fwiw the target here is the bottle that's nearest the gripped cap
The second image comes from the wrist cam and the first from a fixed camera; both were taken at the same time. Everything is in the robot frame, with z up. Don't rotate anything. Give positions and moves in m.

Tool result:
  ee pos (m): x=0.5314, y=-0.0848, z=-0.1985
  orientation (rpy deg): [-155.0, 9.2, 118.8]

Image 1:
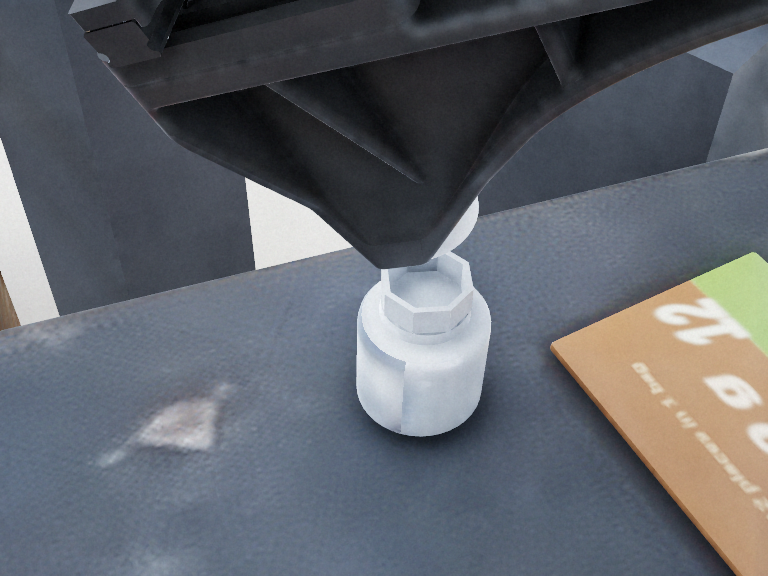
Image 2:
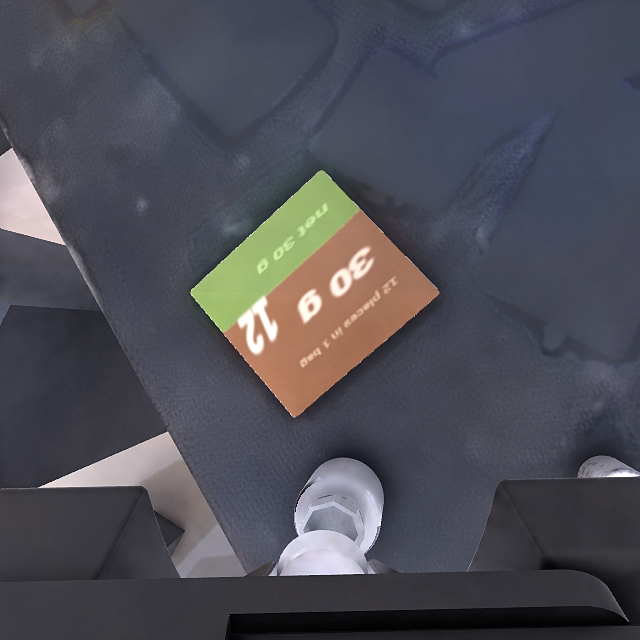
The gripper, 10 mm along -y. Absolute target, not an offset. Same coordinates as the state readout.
x=0.5314, y=-0.0948, z=-0.1985
